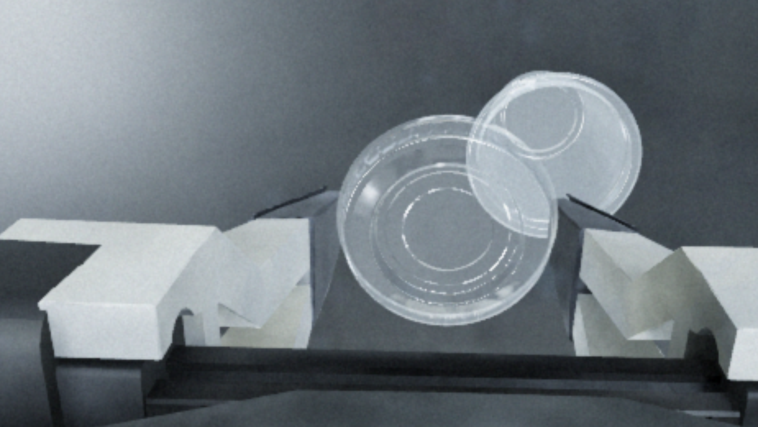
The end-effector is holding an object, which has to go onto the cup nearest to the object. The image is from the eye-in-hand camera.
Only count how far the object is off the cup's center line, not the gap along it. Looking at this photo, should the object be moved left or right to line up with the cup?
It should be moved right.

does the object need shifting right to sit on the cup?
yes
